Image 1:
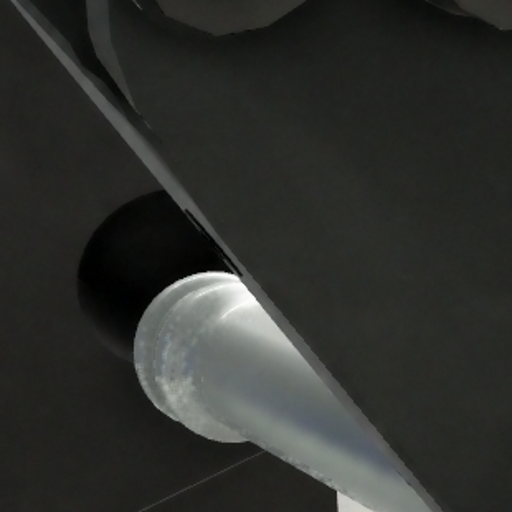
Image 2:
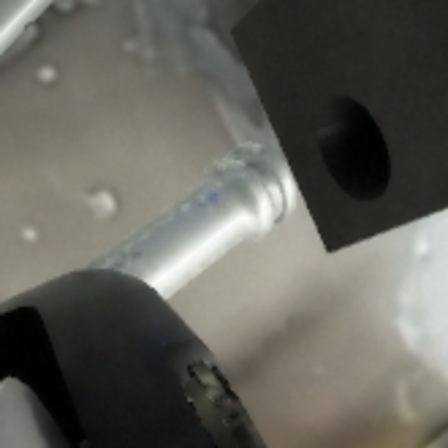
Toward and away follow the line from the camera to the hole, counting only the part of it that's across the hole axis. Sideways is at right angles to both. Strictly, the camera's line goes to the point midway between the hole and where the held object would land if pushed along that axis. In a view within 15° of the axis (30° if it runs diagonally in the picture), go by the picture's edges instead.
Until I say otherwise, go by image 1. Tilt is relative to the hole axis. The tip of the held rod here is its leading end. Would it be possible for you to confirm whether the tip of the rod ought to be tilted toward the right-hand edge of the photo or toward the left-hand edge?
It ought to be tilted toward the right-hand edge.
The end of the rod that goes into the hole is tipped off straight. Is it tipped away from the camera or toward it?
away
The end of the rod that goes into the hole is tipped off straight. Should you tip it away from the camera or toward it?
toward
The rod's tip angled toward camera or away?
away
